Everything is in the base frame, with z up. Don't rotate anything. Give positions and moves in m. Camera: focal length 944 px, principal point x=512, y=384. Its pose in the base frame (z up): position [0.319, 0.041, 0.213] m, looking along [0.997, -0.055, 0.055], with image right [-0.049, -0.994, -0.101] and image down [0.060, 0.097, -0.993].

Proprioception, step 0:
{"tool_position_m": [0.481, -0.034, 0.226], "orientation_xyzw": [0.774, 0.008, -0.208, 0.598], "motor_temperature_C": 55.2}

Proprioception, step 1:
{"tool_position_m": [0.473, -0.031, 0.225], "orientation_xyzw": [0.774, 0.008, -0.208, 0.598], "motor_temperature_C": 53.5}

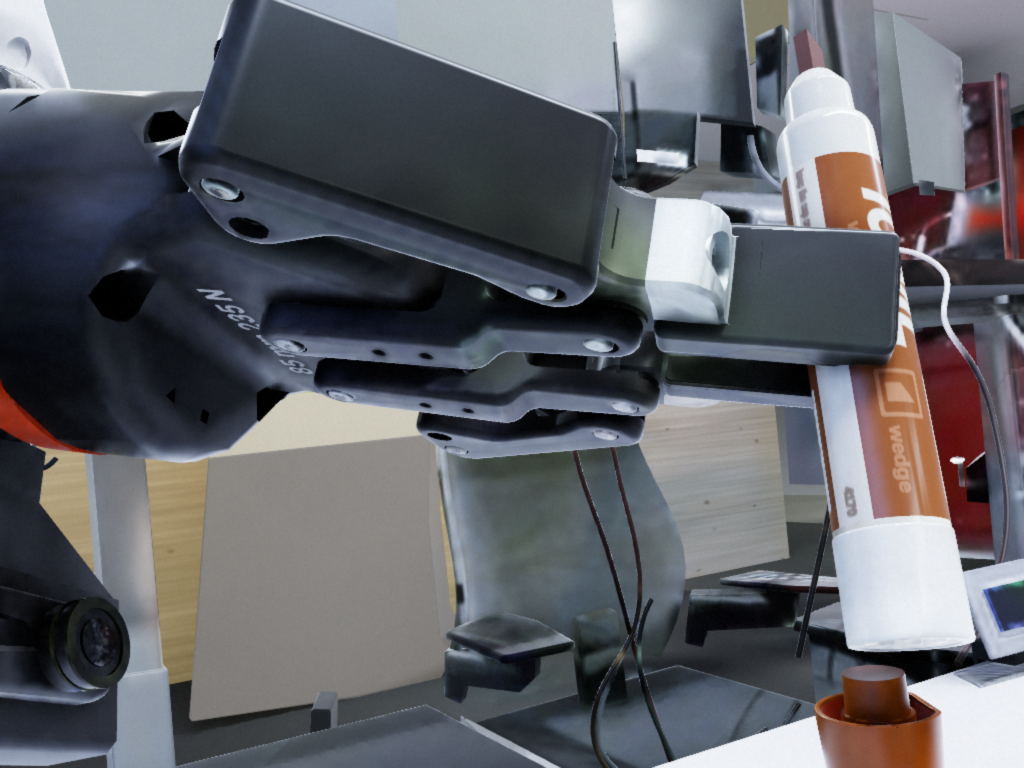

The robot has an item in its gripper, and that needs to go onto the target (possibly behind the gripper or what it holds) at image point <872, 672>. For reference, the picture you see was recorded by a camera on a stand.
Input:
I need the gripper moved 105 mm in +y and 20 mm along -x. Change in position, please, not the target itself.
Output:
[-0.020, 0.105, 0.000]
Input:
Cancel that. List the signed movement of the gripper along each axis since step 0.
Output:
[-0.008, 0.003, -0.001]
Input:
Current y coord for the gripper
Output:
-0.031
